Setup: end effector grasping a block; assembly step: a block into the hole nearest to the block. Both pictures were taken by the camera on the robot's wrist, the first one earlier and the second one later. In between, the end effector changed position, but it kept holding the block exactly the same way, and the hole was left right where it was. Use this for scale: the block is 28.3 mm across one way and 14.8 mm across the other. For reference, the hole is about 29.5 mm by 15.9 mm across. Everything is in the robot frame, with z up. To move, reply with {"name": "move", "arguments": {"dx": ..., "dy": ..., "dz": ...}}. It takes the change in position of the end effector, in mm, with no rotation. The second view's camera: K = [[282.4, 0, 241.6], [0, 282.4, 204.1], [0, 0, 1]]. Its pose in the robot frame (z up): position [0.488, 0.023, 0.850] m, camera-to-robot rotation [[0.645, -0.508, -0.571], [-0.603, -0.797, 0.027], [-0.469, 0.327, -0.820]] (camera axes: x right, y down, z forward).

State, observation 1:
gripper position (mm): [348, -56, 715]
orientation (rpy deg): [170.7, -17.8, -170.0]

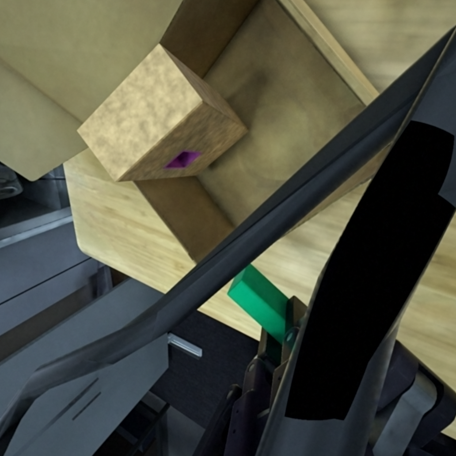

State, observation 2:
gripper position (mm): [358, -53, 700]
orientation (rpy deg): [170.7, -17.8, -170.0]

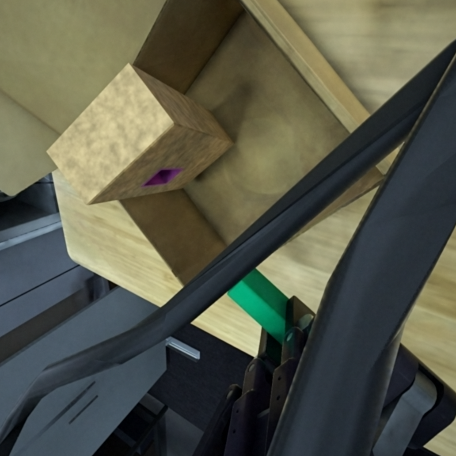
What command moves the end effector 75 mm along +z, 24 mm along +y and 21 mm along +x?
{"name": "move", "arguments": {"dx": 21, "dy": 24, "dz": 75}}
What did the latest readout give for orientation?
[170.7, -17.8, -170.0]
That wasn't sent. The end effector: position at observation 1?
[348, -56, 715]
